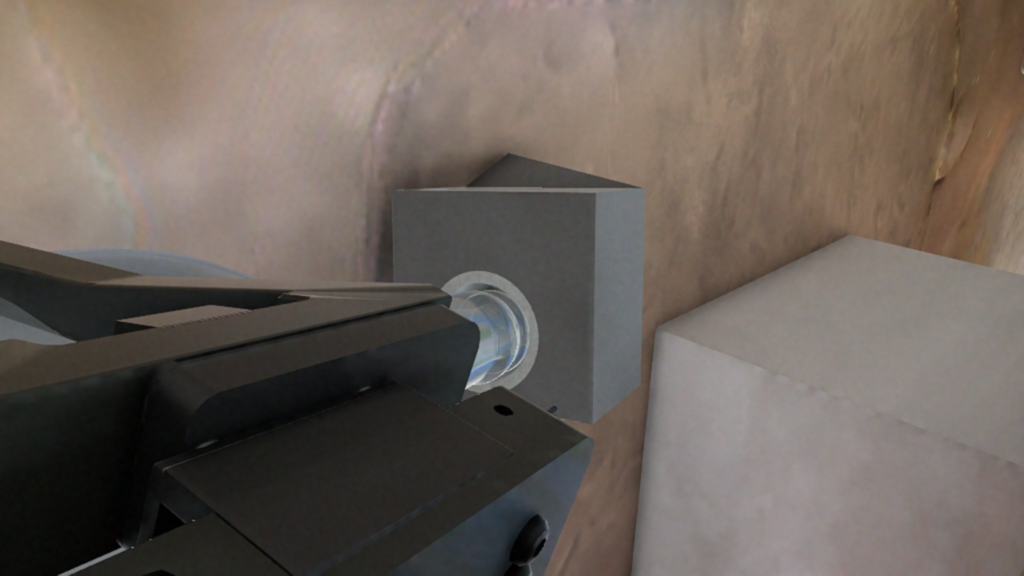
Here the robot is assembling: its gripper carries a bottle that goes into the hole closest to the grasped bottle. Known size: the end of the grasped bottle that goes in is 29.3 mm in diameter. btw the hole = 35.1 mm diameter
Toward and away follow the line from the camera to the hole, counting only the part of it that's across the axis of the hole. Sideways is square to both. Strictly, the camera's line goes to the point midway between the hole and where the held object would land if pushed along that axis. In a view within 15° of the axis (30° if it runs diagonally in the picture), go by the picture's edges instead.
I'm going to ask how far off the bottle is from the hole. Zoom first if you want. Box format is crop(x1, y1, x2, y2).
crop(390, 180, 700, 490)
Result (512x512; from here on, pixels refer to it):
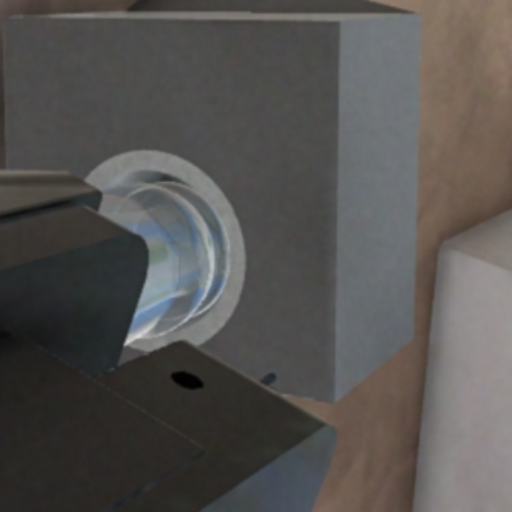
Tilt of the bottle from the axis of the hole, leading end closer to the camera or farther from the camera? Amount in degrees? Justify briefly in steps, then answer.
If it were straight, the bottle would be seen about 30° from end-on
It's seen about 34° from end-on
Its tail end leans 34 - 30 = 4° farther from the camera, so its leading end points closer to the camera
Answer: 4° closer
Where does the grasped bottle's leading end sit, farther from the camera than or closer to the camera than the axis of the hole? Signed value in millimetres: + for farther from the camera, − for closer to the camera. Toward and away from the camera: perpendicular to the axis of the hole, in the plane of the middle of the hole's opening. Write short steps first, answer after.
Leading end at [175, 248], hole at [151, 252]
Gap along the axis ≈ 13.7 mm
Pushed straight in, it lands at [206, 236]
Its miss has a component of 57.3 px closer to the camera
Scale that way ≈ 4.16 px/mm
Offset = 57.3 / 4.16 = 13.8 mm
Answer: -13.8
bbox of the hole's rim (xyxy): [80, 171, 226, 333]
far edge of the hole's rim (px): [86, 278]
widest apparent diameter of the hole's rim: 166 px
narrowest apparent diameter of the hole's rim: 142 px
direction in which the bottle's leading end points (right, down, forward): [0.52, -0.11, 0.85]
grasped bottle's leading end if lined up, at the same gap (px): [118, 265]
